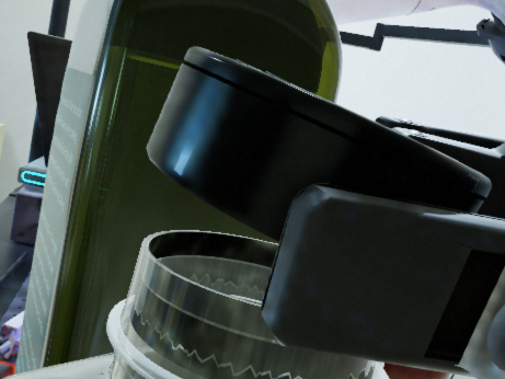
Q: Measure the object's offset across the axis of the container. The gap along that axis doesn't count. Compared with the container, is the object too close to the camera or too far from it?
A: Too close
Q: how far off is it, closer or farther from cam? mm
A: closer, 3.4 mm
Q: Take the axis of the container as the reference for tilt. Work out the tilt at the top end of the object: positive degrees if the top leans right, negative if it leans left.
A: +12°
